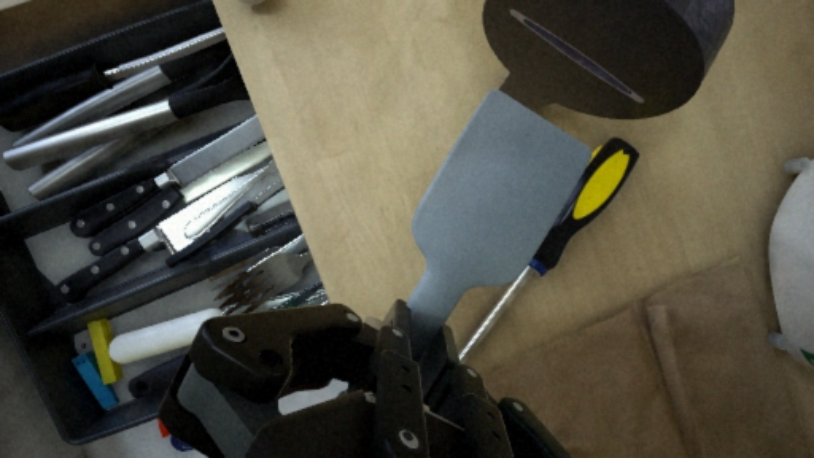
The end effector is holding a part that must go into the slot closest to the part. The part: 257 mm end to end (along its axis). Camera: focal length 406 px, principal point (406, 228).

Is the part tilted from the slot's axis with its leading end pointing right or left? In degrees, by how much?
2° right

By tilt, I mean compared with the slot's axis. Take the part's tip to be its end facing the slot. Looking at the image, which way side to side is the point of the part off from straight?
Right

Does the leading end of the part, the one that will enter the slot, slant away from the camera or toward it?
toward

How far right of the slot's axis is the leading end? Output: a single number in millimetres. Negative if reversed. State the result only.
+0.4

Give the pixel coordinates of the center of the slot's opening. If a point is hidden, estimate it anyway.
(578, 57)

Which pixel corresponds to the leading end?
(544, 118)

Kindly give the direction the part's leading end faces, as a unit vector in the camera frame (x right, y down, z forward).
[0.50, -0.86, -0.13]

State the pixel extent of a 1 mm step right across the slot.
2.4

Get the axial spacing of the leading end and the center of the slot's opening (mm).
30.9

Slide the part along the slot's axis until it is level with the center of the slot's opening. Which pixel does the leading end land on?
(579, 57)

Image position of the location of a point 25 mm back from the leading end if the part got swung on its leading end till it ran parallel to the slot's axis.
(516, 169)

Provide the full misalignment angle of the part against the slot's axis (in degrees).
9
